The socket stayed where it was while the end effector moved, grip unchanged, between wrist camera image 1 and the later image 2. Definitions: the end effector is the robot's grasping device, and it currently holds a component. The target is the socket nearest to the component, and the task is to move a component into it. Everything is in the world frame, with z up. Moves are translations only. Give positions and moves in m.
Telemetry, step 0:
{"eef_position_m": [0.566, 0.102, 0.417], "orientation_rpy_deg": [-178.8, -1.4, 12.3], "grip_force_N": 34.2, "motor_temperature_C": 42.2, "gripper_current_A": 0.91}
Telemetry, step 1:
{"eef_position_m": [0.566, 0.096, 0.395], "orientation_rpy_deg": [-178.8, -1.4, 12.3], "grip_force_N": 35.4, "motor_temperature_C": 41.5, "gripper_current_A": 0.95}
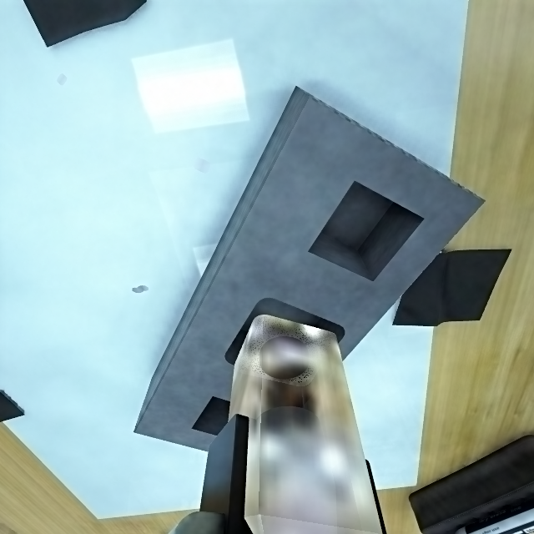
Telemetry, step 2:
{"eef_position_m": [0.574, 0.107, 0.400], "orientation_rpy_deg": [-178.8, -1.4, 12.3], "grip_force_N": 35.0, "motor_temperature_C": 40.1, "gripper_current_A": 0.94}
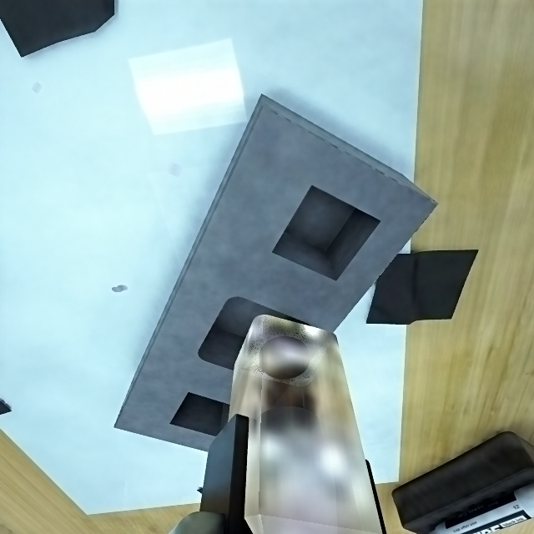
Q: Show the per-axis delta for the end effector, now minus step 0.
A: [0.008, 0.005, -0.017]
